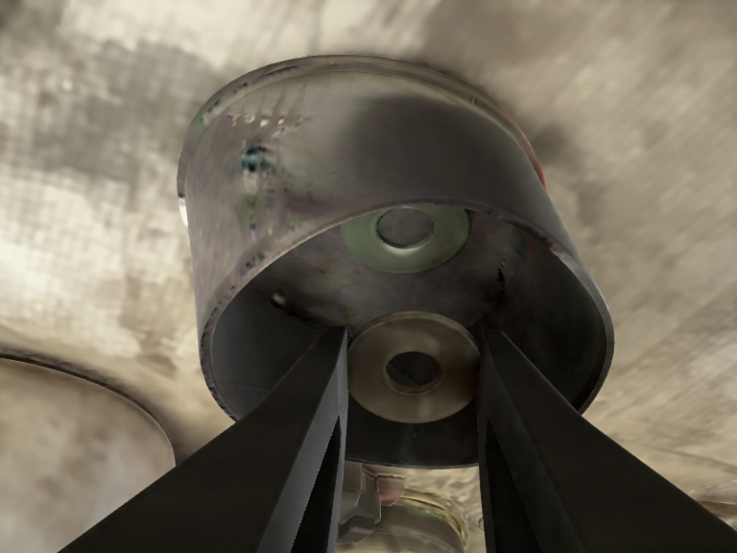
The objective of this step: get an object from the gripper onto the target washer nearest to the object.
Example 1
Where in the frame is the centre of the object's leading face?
(412, 365)
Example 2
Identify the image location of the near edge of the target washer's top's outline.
(404, 177)
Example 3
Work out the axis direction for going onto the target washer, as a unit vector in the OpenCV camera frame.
[0.01, -0.73, 0.68]
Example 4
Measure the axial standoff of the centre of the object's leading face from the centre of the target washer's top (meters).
0.033 m
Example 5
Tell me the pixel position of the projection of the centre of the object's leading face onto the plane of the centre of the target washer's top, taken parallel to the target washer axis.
(408, 229)
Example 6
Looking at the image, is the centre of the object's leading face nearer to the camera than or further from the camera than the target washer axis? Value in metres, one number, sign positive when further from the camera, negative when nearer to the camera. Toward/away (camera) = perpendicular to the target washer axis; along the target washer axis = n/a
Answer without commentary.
0.000
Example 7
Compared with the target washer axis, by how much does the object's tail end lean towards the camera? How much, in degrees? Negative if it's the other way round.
13
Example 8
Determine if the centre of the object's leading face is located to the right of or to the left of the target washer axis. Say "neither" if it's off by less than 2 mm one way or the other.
neither
